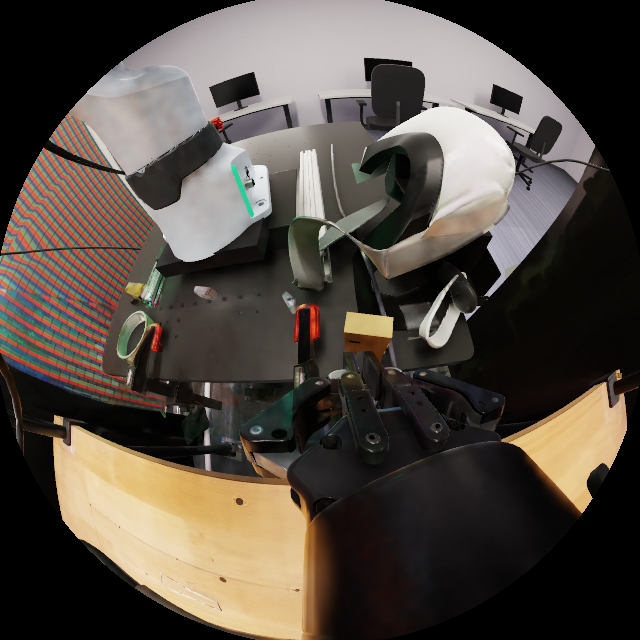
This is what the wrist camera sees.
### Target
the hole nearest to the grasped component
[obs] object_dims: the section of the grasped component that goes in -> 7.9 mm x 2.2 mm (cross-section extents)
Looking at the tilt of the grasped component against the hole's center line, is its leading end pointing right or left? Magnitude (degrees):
Right, 2°

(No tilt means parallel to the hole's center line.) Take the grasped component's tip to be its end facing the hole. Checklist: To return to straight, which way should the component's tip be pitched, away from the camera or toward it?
The tip should be pitched 13° away from the camera.

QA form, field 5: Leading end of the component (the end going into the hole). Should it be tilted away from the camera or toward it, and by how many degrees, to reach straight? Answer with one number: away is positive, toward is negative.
13°

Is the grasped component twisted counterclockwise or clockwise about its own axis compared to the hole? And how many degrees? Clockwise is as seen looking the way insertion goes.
Can't tell exactly from this view: somewhere between 19° clockwise and 29° counterclockwise. A closer look or another angle would help.

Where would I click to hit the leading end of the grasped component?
(361, 351)

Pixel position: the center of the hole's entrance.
(354, 342)

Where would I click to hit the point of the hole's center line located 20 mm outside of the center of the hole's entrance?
(351, 365)

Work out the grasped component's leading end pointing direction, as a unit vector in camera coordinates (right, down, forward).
[0.20, -0.96, 0.18]

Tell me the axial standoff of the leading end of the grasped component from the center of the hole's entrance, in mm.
7.2 mm

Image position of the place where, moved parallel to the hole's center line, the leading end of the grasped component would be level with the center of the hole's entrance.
(362, 343)

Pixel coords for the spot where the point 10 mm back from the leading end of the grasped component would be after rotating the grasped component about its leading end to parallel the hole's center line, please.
(359, 363)
